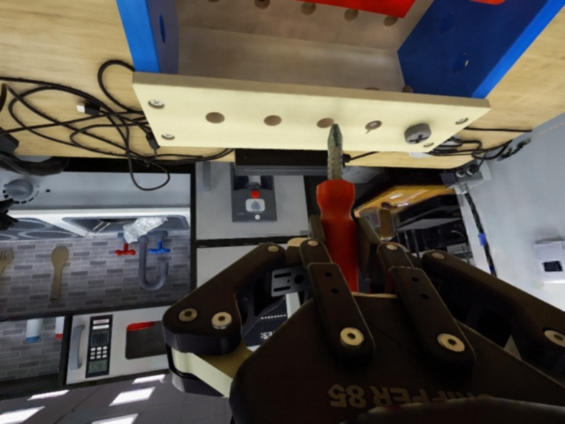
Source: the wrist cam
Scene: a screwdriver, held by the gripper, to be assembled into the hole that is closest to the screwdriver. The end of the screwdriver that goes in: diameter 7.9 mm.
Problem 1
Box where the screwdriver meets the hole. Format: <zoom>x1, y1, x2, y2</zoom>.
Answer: <zoom>280, 70, 380, 170</zoom>
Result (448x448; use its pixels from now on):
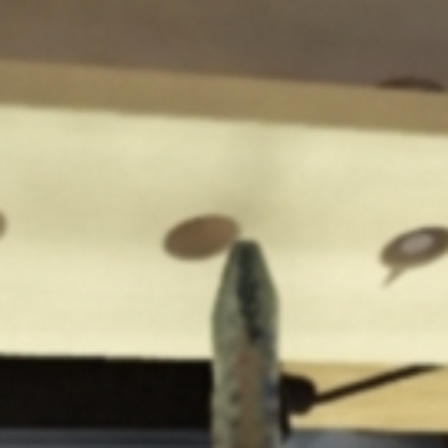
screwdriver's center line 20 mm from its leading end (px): (245, 348)
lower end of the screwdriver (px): (244, 246)
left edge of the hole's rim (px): (165, 246)
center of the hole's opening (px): (201, 239)
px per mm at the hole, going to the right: 6.1
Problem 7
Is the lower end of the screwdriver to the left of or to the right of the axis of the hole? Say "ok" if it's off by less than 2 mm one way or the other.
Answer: right
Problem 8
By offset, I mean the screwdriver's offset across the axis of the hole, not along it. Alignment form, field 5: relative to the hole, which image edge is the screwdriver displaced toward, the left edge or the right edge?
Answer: Right edge
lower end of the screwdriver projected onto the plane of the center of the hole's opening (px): (241, 224)
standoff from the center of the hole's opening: 4 mm
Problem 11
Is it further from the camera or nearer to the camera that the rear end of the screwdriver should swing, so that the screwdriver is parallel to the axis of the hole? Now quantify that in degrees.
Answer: 8.5° further
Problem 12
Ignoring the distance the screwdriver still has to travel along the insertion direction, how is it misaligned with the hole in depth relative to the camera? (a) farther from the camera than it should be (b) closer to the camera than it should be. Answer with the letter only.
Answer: b
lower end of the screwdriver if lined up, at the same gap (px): (205, 260)
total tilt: 10.9°
